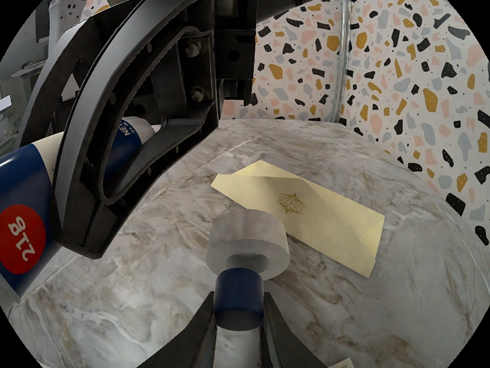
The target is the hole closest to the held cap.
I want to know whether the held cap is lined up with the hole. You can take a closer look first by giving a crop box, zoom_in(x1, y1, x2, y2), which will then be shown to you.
zoom_in(170, 210, 310, 350)
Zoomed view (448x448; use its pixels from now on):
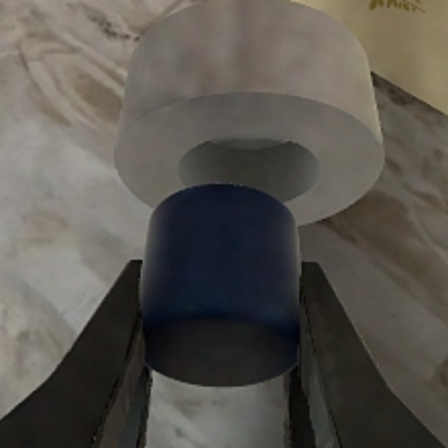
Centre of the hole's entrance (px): (249, 174)
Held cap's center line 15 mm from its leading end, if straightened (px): (220, 311)
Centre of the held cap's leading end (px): (222, 233)
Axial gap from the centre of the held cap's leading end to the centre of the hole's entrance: 14.5 mm
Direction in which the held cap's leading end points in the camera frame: [0.00, -0.34, 0.94]
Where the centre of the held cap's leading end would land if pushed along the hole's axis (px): (224, 165)
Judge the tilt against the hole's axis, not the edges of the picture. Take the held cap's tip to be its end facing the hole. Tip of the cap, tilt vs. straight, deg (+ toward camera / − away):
-15°
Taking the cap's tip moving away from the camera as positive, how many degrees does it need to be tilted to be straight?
-15°
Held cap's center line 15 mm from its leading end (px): (220, 301)
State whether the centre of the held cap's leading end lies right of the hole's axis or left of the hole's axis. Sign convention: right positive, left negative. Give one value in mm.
-4.6
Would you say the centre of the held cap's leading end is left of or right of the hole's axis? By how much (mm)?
4.6 mm left
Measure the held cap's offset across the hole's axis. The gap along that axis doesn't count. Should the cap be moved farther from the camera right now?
Yes
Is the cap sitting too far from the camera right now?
No
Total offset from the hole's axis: 5.6 mm
